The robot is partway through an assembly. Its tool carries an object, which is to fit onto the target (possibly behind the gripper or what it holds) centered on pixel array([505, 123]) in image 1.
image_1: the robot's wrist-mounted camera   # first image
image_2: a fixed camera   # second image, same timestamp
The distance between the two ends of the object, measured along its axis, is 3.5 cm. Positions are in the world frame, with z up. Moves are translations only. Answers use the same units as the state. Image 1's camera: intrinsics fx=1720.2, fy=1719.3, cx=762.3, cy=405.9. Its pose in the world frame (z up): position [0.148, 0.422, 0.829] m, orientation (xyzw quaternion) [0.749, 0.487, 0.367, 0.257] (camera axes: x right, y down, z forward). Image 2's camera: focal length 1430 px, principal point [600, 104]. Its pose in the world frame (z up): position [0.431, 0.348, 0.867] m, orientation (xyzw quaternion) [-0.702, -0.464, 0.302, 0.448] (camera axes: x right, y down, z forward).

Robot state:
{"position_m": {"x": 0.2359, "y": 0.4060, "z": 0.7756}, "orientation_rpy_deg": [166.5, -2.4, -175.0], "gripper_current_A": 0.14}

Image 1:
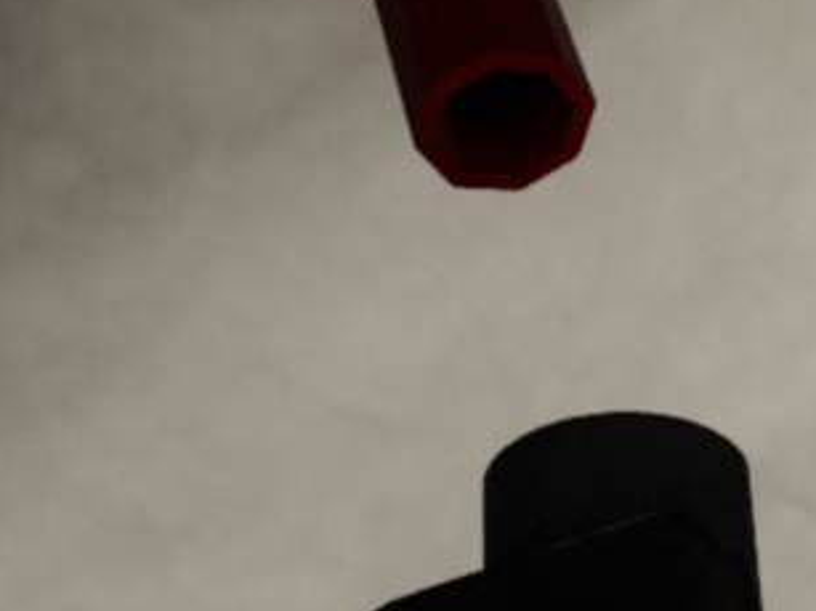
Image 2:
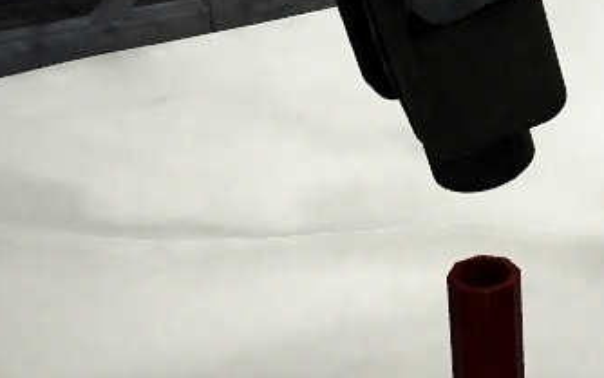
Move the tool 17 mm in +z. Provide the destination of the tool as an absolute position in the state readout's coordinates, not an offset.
{"x": 0.2359, "y": 0.4060, "z": 0.7926}
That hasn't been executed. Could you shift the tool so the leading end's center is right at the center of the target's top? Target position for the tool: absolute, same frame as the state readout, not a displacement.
{"x": 0.2278, "y": 0.4075, "z": 0.7500}
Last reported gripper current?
0.14 A
